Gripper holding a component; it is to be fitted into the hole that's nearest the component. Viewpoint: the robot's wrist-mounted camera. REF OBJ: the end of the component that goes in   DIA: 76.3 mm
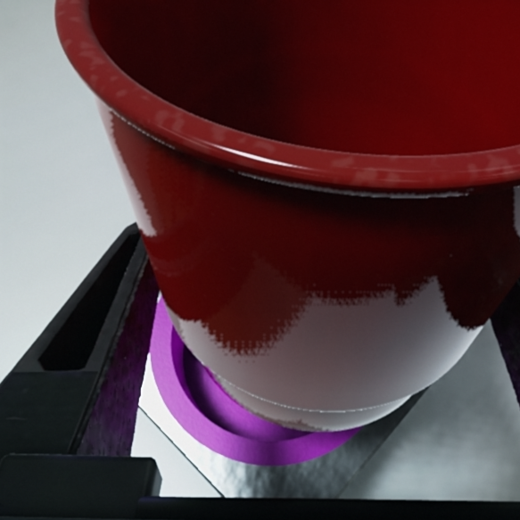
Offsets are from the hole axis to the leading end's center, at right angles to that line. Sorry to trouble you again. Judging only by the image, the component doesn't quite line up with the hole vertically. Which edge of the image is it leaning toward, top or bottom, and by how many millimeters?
Bottom, 7.0 mm
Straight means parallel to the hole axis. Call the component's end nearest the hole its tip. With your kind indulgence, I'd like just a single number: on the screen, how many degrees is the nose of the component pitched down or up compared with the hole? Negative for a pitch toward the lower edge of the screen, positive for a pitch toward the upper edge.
-14°
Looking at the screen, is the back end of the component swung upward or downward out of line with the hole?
upward
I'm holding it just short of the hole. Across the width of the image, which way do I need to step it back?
To the left.
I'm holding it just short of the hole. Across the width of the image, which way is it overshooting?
To the right.
